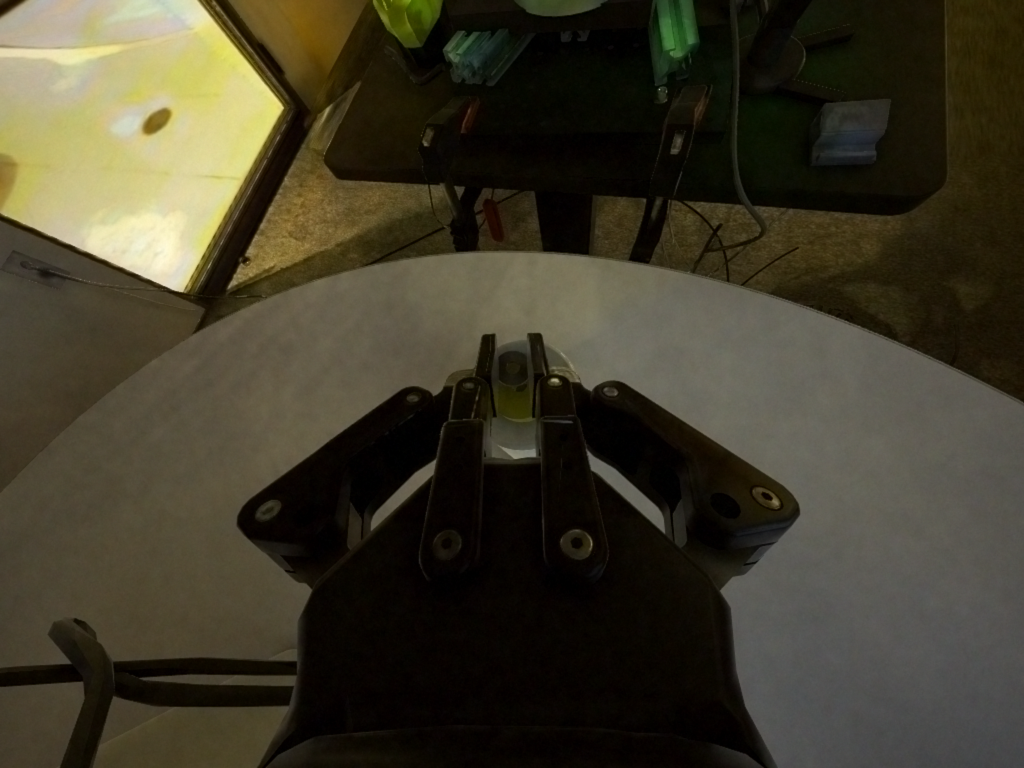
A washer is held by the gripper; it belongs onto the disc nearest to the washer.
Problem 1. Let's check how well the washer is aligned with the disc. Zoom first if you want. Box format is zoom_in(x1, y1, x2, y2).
zoom_in(410, 290, 590, 470)
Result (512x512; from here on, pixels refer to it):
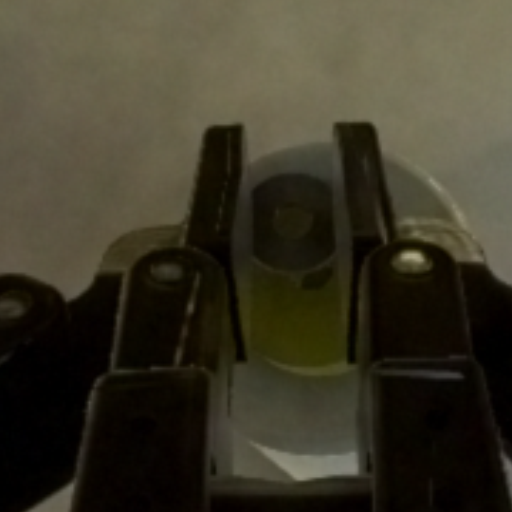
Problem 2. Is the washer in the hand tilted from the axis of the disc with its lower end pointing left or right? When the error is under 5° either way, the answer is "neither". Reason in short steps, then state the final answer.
Lower end at (292, 225)
10 mm back along its center line: (291, 202)
If it were straight, that would be at (280, 207)
The difference has a component of 10.6 px right
At about 5.86 px/mm, that's 10.6 / 5.86 = 1.8 mm
Its top leans asin(1.8 / 10) = 10° that way, so its lower end points left
Final answer: Left
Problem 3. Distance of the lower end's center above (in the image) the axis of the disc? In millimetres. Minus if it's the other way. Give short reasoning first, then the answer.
Lower end at (292, 225), disc at (311, 269)
Gap along the axis ≈ 7.2 mm
Pushed straight on, it lands at (300, 237)
Its miss has a component of 32.8 px up in the image
Scale that way ≈ 5.2 px/mm
Offset = 32.8 / 5.2 = 6.3 mm
Final answer: +6.3
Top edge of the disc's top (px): (310, 176)
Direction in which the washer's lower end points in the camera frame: [0.02, 0.34, 0.94]
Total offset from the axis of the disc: 6.6 mm
